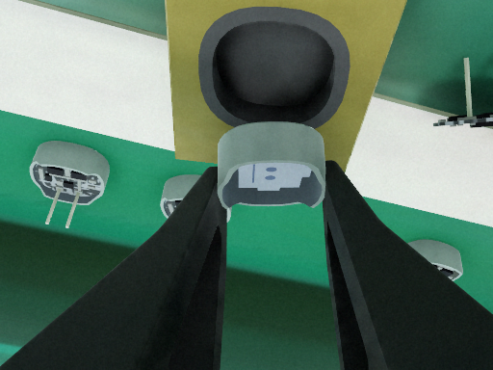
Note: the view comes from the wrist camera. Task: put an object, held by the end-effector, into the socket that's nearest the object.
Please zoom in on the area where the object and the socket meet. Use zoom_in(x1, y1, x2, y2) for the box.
zoom_in(110, 0, 410, 300)
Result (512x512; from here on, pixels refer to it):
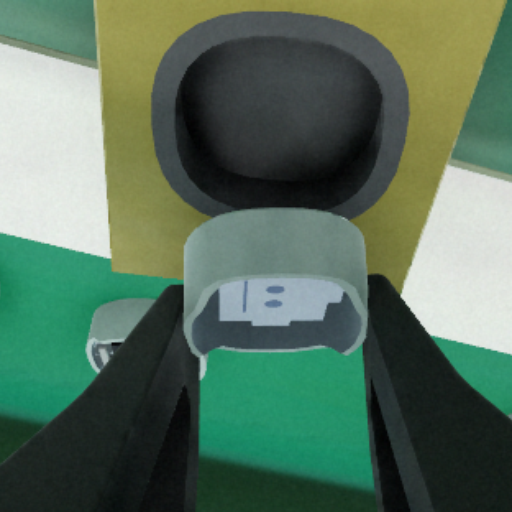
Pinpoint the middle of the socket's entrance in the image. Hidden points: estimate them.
x=277, y=134
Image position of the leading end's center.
x=273, y=254
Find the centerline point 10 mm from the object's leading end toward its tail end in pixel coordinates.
x=275, y=320
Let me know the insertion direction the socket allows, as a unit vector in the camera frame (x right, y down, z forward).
[0.09, -0.81, 0.59]
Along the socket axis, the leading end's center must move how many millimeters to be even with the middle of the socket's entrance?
12.4 mm
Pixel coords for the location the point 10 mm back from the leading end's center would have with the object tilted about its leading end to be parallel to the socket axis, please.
x=268, y=311
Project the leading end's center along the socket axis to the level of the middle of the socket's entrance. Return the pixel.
x=278, y=191
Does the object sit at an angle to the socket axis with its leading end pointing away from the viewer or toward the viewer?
Toward
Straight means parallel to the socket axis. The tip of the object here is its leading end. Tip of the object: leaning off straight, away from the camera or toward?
Toward
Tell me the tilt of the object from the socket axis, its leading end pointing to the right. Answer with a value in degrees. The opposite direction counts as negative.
-6.0
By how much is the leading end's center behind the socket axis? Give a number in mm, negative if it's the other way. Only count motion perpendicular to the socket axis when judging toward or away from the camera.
11.3
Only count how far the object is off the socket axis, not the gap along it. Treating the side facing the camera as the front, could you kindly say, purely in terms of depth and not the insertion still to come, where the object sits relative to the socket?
Behind it
